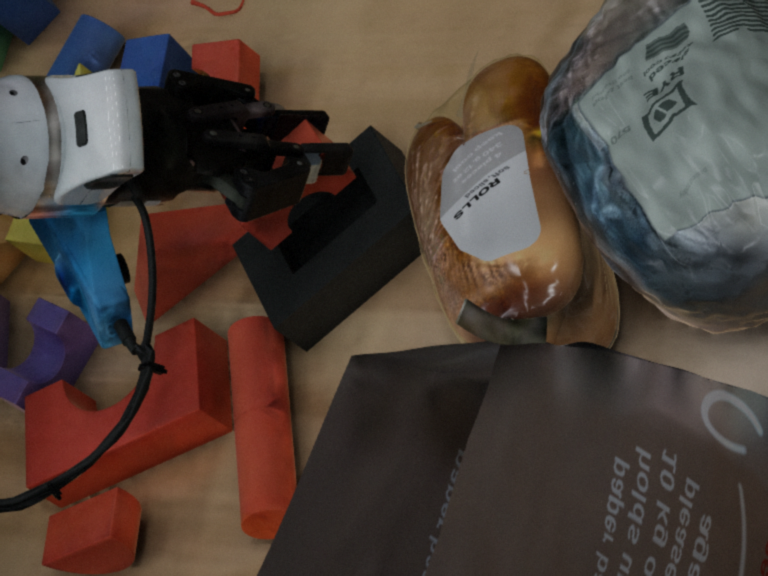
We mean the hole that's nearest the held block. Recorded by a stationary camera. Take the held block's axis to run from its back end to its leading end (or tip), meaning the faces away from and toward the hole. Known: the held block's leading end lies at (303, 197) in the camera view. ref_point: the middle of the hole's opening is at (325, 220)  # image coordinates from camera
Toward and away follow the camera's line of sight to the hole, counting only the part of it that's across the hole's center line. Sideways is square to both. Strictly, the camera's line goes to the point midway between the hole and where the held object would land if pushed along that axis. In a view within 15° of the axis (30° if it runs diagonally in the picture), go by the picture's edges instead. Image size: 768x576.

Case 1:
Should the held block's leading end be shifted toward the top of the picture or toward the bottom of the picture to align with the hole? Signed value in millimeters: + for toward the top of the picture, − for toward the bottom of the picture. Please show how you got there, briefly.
Leading end at (303, 197), hole at (325, 220)
Gap along the axis ≈ 28.5 mm
Pushed straight in, it lands at (328, 216)
Its miss has a component of 4.9 px toward the top of the picture
Scale that way ≈ 1.51 px/mm
Offset = 4.9 / 1.51 = 3.2 mm
Answer: -3.2

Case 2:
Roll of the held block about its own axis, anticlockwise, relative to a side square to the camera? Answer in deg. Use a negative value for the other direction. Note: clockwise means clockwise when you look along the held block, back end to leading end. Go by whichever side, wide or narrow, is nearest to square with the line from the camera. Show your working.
Across its leading end, its midline runs from (260, 233) to (345, 160)
Square to the camera, that would run from (266, 240) to (340, 153)
So it's rolled about 12° clockwise
Answer: -12

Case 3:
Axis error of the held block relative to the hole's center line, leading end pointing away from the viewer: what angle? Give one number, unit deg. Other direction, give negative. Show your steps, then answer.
Leading end at (303, 197)
10 mm back along its center line: (295, 190)
If it were straight, that would be at (294, 190)
The difference has a component of 0.7 px toward the viewer
At about 1.02 px/mm, that's 0.7 / 1.02 = 0.7 mm
Its back end leans asin(0.7 / 10) = 4° that way, so its leading end points away from the viewer
Answer: 4

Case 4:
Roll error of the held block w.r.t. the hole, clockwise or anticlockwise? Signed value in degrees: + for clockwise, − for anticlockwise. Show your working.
Across its leading end, its midline runs from (260, 233) to (345, 160)
Matched to the hole, that would run from (259, 231) to (346, 161)
So it's rolled about 3° anticlockwise
Answer: -3
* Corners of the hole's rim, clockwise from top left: (274, 239), (358, 166), (377, 201), (292, 274)
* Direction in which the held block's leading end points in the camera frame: [0.51, 0.43, 0.75]
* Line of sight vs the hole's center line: 47 deg
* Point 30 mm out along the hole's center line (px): (298, 200)
